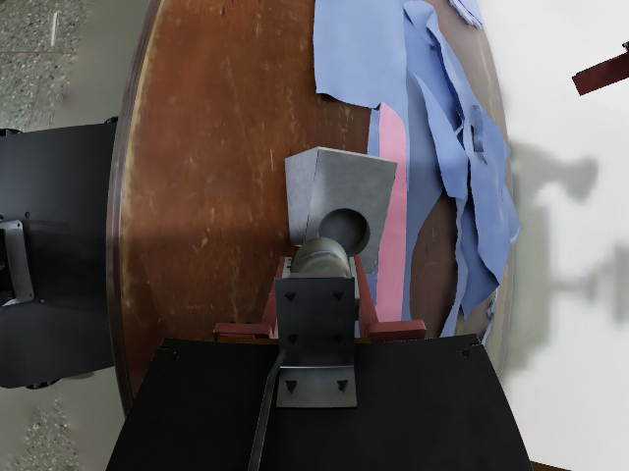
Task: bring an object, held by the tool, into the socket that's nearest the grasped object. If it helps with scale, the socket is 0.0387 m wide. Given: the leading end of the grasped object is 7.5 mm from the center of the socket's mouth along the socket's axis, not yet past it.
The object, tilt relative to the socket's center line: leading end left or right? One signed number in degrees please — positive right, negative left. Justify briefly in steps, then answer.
Leading end at (321, 262)
20 mm back along its center line: (320, 271)
If it were straight, that would be at (321, 274)
The difference has a component of 0.1 px left
At about 1.5 px/mm, that's 0.1 / 1.5 = 0.1 mm
Its rear end leans asin(0.1 / 20) = 0° that way
So: 0

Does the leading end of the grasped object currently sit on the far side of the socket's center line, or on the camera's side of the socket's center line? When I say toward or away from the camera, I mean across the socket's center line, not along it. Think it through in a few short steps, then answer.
Leading end at (321, 262), socket at (343, 234)
Gap along the axis ≈ 7.5 mm
Pushed straight in, it lands at (321, 258)
Its miss has a component of 21.1 px away from the camera
Scale that way ≈ 1.26 px/mm
Offset = 21.1 / 1.26 = 16.7 mm
So: Far side

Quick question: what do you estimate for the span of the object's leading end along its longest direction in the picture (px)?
52

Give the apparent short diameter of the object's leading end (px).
49

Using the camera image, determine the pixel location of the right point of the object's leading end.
(347, 259)

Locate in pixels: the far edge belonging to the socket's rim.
(346, 258)

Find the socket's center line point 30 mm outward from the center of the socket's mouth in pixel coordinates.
(347, 249)

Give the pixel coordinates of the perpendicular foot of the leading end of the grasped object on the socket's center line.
(344, 237)
